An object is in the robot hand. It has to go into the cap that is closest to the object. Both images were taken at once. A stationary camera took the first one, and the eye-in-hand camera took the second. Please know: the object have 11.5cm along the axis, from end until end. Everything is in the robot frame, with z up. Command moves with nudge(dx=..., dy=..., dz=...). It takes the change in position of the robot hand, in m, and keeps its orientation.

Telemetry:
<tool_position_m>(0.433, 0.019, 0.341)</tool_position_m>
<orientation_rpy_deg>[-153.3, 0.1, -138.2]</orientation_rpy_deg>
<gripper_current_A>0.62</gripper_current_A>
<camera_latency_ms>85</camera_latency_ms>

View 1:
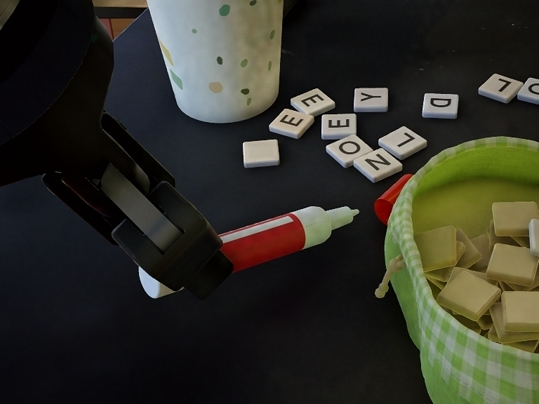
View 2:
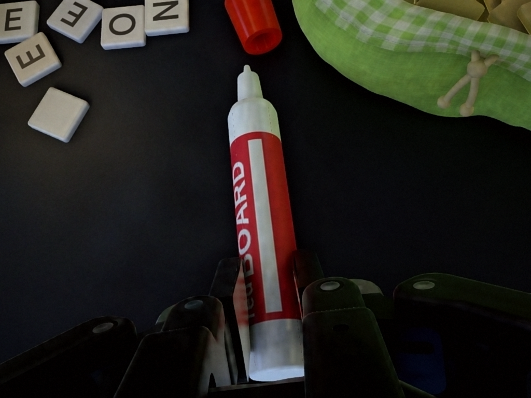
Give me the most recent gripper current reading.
0.62 A
